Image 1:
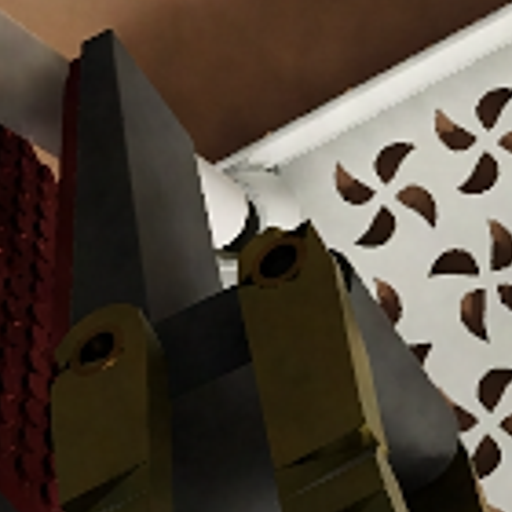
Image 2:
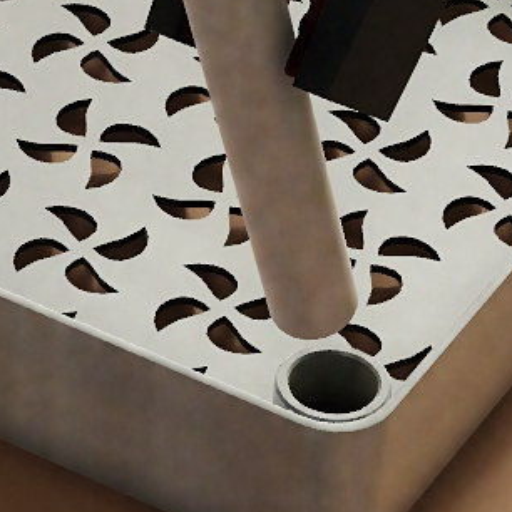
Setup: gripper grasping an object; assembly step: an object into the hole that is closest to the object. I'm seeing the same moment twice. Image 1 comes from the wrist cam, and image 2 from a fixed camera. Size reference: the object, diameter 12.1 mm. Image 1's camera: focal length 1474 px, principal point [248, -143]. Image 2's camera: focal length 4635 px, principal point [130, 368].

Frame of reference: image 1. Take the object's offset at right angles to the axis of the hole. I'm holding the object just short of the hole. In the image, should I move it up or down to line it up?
down

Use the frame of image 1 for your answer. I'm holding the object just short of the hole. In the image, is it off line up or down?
up

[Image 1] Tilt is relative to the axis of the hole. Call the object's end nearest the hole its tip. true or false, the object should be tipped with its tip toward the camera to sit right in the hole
false

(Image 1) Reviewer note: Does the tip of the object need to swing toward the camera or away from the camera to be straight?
The tip needs to swing 3° away from the camera.

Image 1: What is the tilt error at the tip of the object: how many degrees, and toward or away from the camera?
3° toward the camera

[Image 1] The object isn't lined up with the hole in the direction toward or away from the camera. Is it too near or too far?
Too near

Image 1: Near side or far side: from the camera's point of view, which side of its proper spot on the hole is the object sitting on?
Near side

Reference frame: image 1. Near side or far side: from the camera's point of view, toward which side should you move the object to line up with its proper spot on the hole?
Far side

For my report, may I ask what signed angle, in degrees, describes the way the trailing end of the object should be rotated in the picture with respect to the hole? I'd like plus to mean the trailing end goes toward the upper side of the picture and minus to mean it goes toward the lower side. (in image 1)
-21°

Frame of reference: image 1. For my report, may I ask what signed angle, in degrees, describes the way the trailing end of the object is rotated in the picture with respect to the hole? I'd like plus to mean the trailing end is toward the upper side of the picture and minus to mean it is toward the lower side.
+21°

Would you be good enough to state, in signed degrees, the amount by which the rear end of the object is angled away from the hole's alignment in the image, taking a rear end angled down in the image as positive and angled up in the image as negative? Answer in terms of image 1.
-21°
